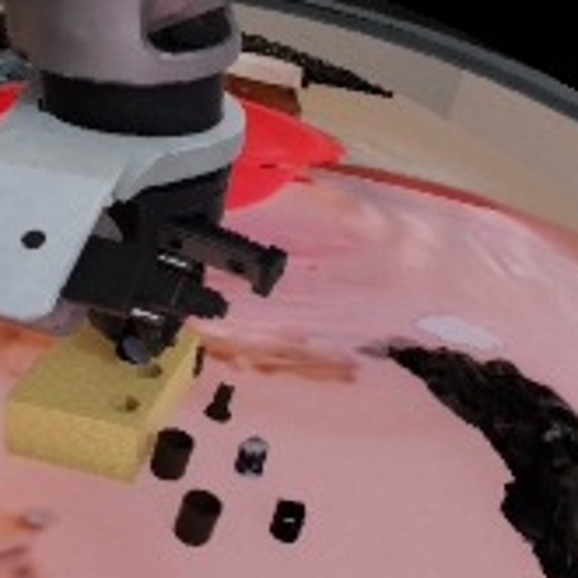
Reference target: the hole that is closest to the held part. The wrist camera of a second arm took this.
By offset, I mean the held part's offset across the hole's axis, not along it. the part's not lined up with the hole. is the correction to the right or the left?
to the right
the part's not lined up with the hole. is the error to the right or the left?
to the left
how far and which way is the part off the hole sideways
5.3 mm left
